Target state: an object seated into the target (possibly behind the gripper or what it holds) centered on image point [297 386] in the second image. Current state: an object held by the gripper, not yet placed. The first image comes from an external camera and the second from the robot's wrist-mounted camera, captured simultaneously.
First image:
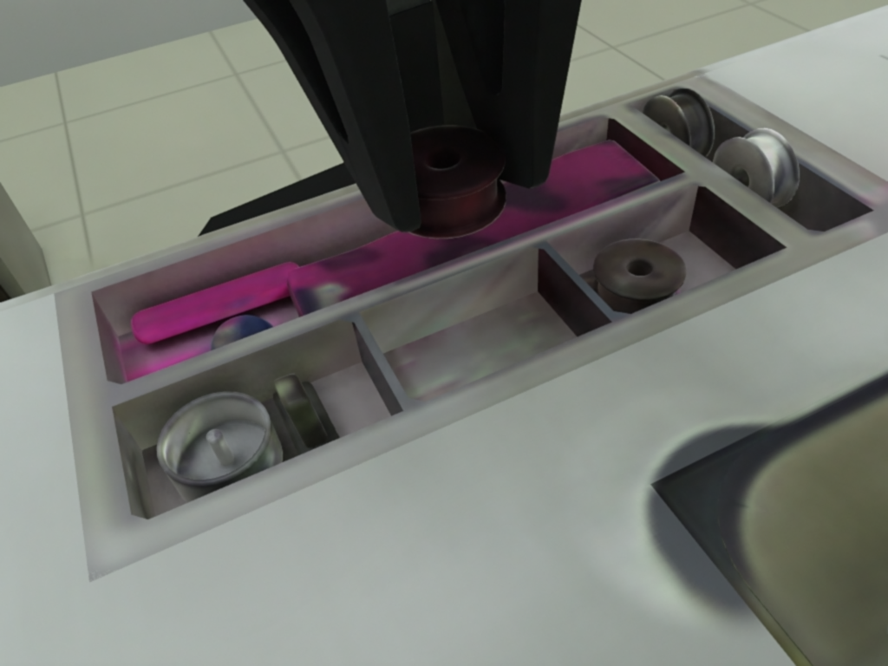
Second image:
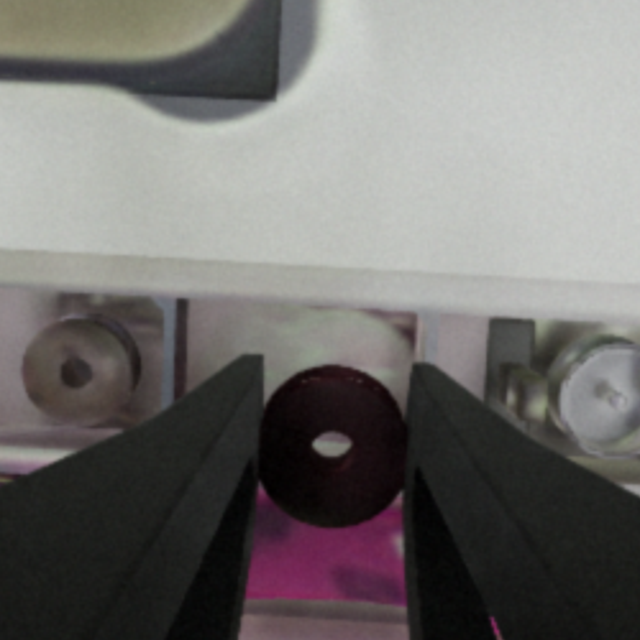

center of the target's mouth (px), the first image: [482, 316]
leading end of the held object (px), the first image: [446, 200]
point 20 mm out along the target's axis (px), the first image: [477, 241]
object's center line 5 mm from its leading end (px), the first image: [444, 176]
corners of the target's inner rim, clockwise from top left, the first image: [358, 312], [538, 243], [612, 322], [413, 407]
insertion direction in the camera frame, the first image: [0.08, 0.69, 0.72]
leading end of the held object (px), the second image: [331, 436]
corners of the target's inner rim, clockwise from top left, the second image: [175, 297], [429, 311], [415, 471], [170, 457]
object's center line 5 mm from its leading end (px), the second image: [332, 446]
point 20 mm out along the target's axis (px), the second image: [294, 415]
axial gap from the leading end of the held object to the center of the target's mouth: 31.8 mm
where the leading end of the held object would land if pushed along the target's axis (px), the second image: [329, 385]
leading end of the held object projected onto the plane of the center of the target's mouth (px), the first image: [459, 328]
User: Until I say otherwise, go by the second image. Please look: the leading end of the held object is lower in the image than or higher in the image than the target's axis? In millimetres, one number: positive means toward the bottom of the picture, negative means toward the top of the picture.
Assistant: -0.2
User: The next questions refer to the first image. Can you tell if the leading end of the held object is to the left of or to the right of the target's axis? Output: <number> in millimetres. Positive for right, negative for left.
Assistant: -4.9
